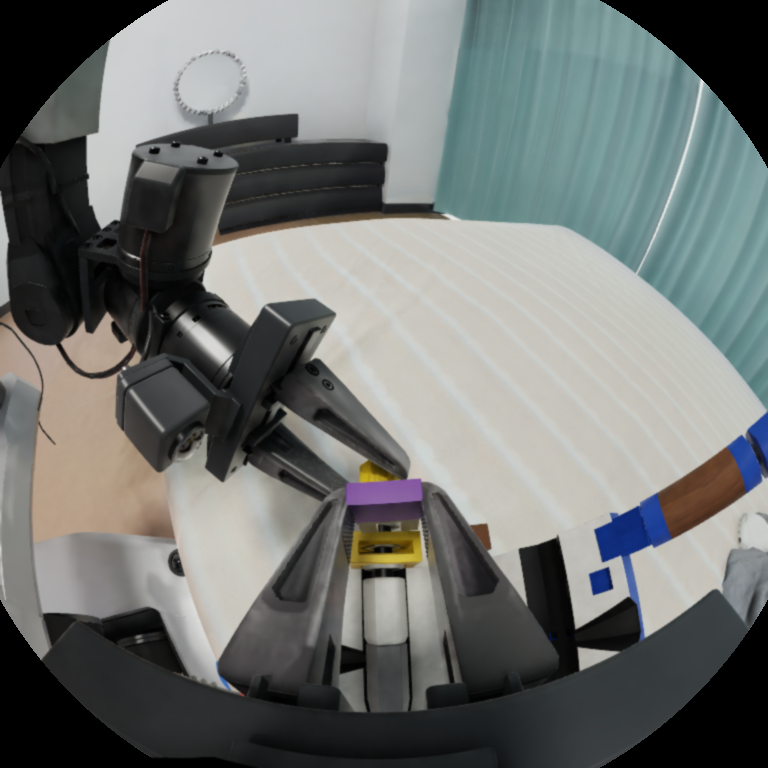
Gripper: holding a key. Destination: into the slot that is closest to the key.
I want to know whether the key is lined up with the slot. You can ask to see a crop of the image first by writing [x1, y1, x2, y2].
[330, 480, 440, 590]
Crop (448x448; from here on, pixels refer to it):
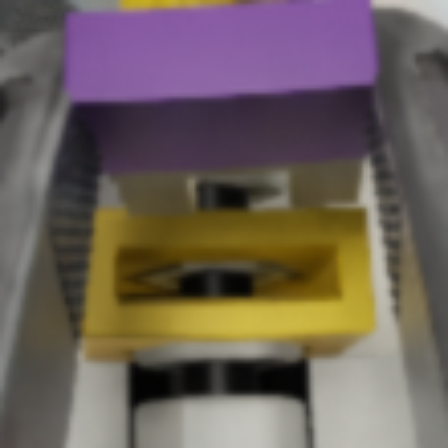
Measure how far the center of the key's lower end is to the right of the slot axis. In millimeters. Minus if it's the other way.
+1
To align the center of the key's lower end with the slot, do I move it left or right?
Left
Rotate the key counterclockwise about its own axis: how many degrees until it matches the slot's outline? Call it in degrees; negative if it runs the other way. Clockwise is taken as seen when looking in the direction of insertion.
-1
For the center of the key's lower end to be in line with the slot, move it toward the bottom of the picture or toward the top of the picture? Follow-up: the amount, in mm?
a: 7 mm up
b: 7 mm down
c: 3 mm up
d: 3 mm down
b
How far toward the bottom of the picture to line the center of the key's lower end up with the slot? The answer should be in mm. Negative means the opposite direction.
+7
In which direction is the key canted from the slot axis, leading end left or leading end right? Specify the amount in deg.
9° right
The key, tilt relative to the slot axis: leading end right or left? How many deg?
9° right
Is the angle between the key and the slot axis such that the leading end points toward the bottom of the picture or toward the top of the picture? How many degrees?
2° down
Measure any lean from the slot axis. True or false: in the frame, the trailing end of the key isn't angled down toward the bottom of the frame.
True
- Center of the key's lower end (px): (243, 203)
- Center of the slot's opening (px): (229, 275)
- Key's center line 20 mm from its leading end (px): (234, 143)
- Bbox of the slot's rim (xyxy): [116, 245, 342, 302]
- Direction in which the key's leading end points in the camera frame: [0.06, 0.69, 0.72]
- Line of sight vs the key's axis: 17°
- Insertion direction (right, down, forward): [-0.10, 0.66, 0.74]
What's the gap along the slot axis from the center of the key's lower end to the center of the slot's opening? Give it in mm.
Hard to tell when looking along the axis: about 5 to 20 mm. A side view would settle it.
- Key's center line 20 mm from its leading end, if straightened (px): (269, 151)
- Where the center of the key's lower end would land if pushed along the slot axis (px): (236, 218)
